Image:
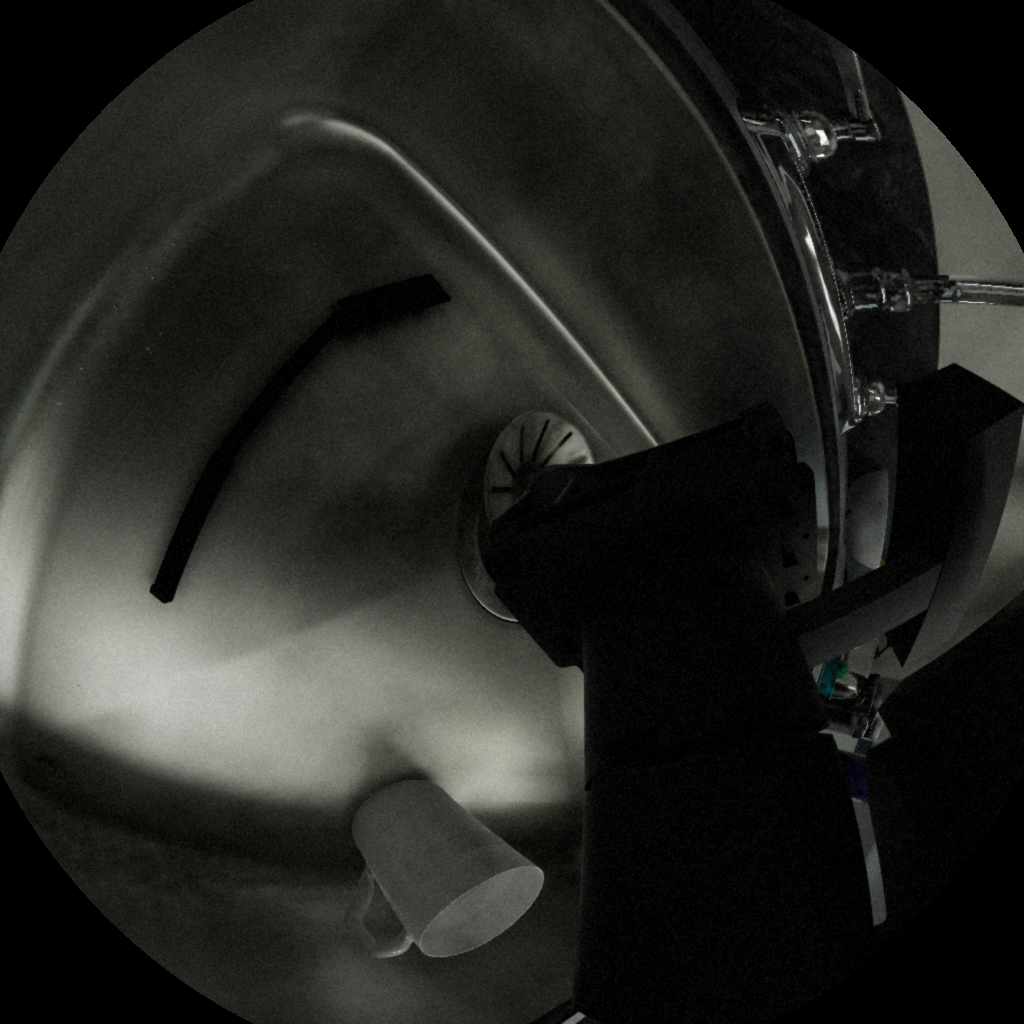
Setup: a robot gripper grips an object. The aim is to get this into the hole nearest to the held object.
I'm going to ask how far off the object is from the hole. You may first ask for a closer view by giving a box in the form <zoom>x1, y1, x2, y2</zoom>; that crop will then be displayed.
<zoom>230, 270, 750, 790</zoom>
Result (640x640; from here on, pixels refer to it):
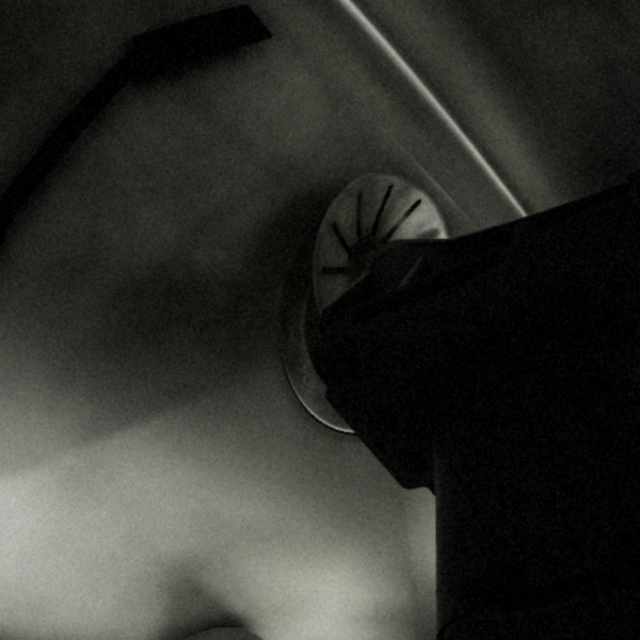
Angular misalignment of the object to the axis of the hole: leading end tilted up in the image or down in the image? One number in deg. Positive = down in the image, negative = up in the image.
0.4
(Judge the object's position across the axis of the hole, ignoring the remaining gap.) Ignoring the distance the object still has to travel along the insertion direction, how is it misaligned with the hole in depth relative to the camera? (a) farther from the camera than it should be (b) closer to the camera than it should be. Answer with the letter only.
b
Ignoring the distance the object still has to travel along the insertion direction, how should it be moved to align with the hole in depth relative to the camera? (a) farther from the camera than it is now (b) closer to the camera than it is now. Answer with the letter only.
a
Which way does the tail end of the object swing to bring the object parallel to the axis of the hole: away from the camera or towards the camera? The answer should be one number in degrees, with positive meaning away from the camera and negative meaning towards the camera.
-0.6
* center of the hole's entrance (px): [383, 318]
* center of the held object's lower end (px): [369, 268]
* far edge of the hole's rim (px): [457, 323]
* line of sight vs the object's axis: 42.9 deg
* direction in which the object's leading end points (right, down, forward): [-0.65, -0.08, 0.76]
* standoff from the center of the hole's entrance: 9.0 mm
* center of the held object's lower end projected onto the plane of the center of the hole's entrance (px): [355, 267]
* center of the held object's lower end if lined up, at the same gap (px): [396, 320]
